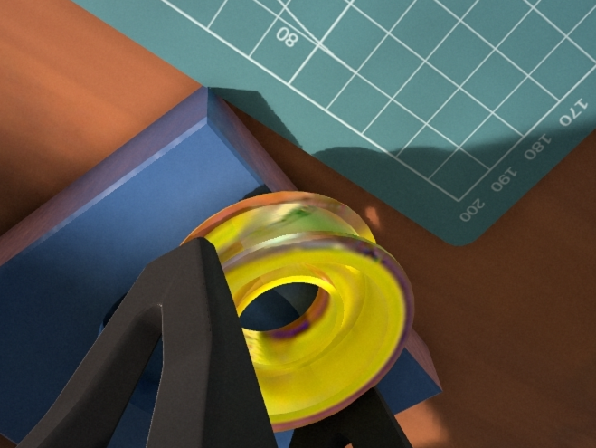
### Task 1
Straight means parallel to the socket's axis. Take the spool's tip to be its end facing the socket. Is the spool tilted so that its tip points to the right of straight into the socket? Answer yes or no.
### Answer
no
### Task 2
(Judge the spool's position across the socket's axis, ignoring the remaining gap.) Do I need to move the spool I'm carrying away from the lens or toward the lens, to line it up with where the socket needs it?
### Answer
I need to move it away from the lens.
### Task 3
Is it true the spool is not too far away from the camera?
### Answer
Yes
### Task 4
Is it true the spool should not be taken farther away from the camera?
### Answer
No
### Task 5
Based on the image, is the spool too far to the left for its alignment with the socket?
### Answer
No
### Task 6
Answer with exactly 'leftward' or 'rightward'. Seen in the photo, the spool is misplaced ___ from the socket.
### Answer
rightward
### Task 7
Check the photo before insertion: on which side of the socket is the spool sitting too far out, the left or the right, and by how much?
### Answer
The right, 15.6 mm
